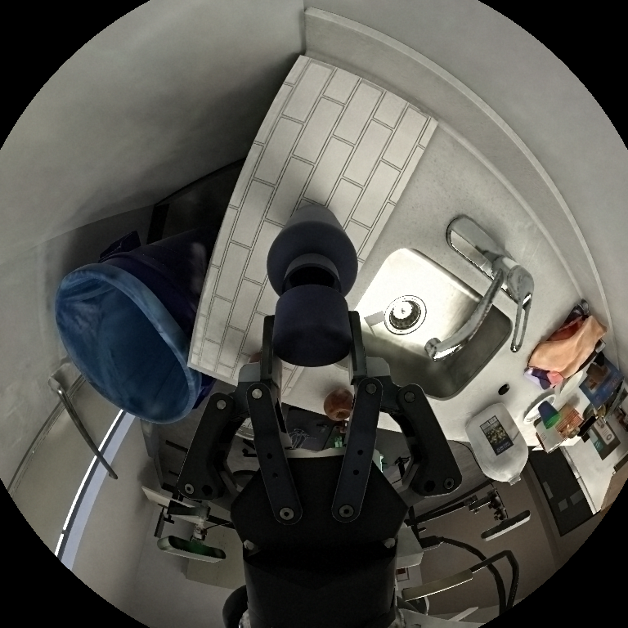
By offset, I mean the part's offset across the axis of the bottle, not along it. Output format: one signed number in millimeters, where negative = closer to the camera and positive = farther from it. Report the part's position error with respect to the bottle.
6.9
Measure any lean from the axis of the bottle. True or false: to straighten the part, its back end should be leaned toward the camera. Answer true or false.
true
